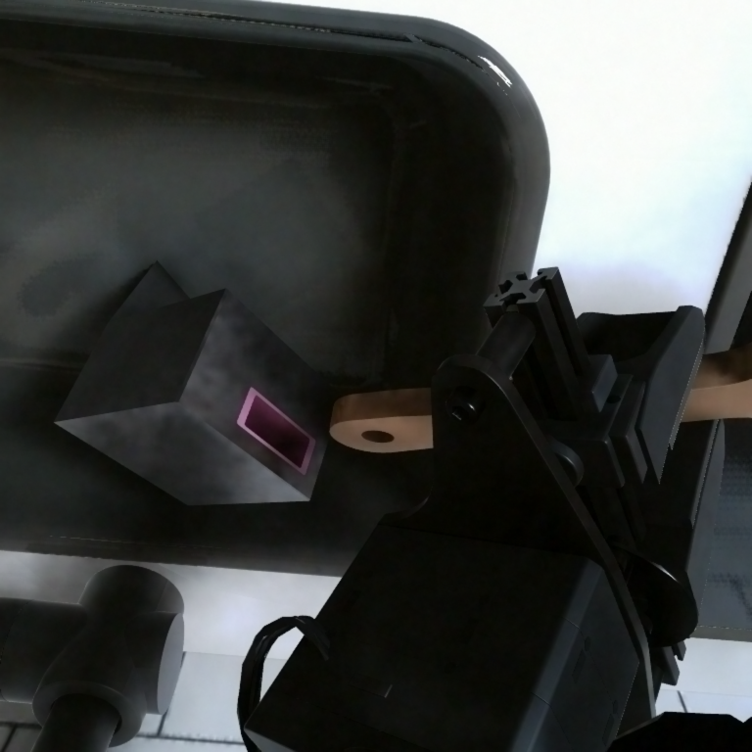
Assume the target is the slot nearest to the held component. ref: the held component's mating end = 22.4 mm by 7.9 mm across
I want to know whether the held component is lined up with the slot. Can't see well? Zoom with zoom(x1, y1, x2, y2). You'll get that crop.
zoom(230, 250, 540, 560)
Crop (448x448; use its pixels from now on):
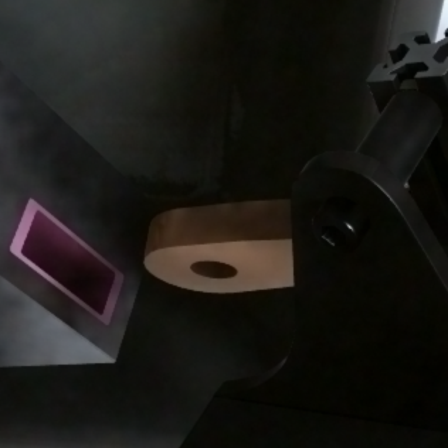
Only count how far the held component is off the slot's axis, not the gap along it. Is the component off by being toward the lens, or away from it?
Away from the lens, 13.8 mm.
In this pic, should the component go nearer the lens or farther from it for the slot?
Nearer
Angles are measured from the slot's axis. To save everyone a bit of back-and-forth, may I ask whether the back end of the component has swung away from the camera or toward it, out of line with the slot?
Away
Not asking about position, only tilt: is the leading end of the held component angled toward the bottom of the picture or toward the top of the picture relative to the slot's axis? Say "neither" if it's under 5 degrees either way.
neither
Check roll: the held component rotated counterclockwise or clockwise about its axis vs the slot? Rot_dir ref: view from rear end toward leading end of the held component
counterclockwise
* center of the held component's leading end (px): (157, 257)
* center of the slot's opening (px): (70, 263)
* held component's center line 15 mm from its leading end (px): (223, 250)
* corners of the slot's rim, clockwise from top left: (37, 208), (115, 273), (102, 316), (20, 252)
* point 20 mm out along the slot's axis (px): (153, 254)
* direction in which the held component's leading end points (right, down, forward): [-0.84, 0.13, 0.52]
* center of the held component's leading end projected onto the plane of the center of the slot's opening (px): (119, 261)
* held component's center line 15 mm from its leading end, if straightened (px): (220, 250)
